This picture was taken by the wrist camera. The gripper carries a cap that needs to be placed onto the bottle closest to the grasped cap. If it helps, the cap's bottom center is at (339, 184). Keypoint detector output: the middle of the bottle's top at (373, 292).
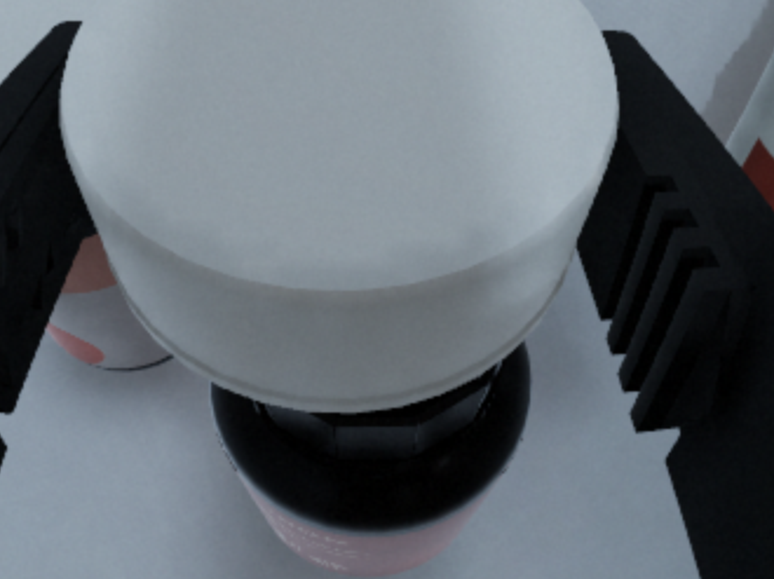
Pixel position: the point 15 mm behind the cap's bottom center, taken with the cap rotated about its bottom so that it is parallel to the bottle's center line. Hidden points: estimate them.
(336, 76)
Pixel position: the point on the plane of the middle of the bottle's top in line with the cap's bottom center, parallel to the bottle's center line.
(344, 330)
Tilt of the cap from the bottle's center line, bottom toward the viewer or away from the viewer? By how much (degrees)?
0°
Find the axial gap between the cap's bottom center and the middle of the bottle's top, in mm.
33.5 mm
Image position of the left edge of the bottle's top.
(229, 289)
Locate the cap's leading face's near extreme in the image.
(334, 413)
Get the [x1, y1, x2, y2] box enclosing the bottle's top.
[229, 179, 516, 427]
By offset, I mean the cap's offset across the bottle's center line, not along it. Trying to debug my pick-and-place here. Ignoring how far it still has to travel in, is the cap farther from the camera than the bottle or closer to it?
Closer
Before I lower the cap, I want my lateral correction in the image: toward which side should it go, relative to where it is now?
The right.
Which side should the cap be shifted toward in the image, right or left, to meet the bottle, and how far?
Right, 4.1 mm
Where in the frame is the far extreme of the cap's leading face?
(344, 30)
